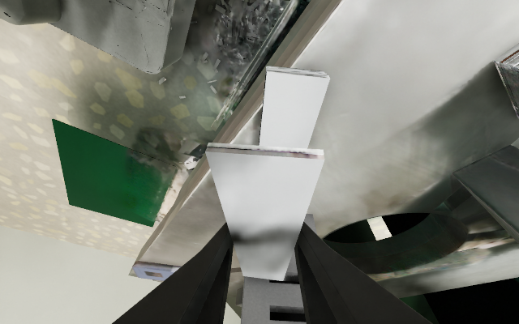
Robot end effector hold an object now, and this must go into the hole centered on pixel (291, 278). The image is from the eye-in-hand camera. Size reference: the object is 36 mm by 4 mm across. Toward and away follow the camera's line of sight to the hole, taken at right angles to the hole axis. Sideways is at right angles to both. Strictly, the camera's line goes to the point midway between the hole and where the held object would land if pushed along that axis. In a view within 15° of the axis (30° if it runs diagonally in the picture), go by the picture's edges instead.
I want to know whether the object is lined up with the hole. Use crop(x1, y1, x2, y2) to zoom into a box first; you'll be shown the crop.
crop(190, 160, 350, 320)
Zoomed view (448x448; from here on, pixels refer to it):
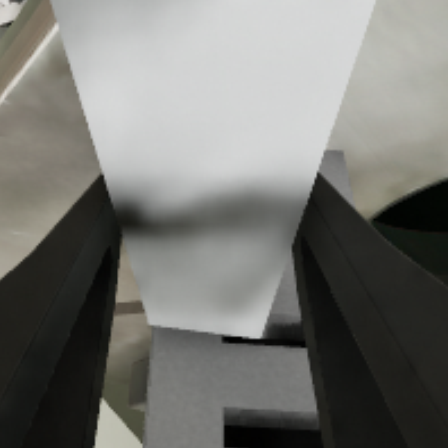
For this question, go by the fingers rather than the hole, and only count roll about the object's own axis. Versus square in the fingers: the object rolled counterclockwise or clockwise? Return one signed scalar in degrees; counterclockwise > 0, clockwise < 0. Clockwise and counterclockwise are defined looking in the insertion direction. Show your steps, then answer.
Across its leading end, its midline runs from [150, 317] to [260, 331]
Square in the fingers, that would run from [149, 324] to [260, 324]
So it's rolled about 6° clockwise
Final answer: -6
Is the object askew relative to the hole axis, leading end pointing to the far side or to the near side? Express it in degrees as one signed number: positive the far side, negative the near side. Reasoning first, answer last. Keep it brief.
Leading end at [204, 324]
50 mm back along its center line: [204, 274]
If it were straight, that would be at [223, 260]
The difference has a component of 21.5 px to the near side
At about 3.94 px/mm, that's 21.5 / 3.94 = 5.5 mm
Its rear end leans asin(5.5 / 50) = 6° that way, so its leading end points to the far side
Final answer: +6
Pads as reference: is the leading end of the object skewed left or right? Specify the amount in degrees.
0 degrees
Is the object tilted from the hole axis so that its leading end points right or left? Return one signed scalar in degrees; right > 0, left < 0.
+3
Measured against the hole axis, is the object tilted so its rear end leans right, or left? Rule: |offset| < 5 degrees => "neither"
neither
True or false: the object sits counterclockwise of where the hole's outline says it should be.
False.
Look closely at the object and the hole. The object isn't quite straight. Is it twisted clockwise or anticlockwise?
clockwise
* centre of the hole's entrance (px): [284, 330]
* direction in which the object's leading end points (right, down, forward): [0.01, 0.70, 0.71]
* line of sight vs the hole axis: 21 degrees
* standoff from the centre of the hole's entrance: 2.0 mm
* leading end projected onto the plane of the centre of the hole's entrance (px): [204, 326]
